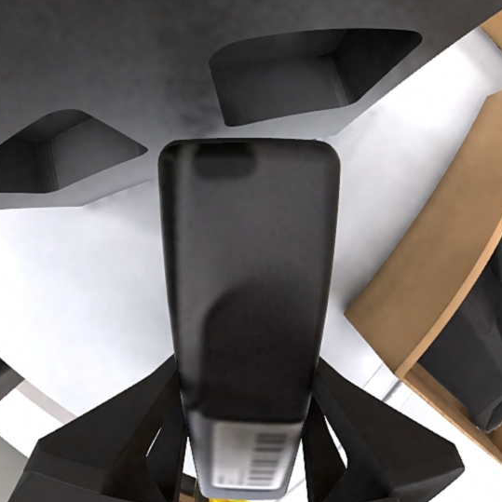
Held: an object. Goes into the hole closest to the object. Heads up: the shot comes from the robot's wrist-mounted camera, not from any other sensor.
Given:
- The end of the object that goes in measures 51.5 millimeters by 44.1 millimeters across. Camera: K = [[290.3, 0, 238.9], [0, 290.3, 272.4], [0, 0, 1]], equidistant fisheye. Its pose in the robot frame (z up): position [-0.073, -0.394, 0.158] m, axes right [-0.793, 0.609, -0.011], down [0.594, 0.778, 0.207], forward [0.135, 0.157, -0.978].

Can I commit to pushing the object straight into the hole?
No. Swing the object's tail end 15.3 degrees right and 6.3 degrees closer to the camera, pivoting on its leading end. Shift the object 21.1 mm right and 8.3 mm closer to the camera. Then guide it straight in.
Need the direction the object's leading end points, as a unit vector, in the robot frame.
[-0.60, -0.79, 0.16]
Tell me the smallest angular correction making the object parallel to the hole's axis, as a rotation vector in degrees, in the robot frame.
[8, -4, 14]
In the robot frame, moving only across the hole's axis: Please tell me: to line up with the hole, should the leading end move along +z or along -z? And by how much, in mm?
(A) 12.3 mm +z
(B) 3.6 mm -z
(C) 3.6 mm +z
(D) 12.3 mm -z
A
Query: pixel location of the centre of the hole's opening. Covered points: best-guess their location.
[306, 84]
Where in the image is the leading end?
[247, 144]
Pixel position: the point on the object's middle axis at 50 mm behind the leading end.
[248, 297]
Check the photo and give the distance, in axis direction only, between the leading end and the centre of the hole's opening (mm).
11.0 mm
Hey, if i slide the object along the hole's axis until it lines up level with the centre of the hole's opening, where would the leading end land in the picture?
[238, 111]
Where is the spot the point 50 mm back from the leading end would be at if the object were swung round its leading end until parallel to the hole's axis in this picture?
[286, 301]
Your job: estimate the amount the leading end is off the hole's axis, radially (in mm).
22.7 mm
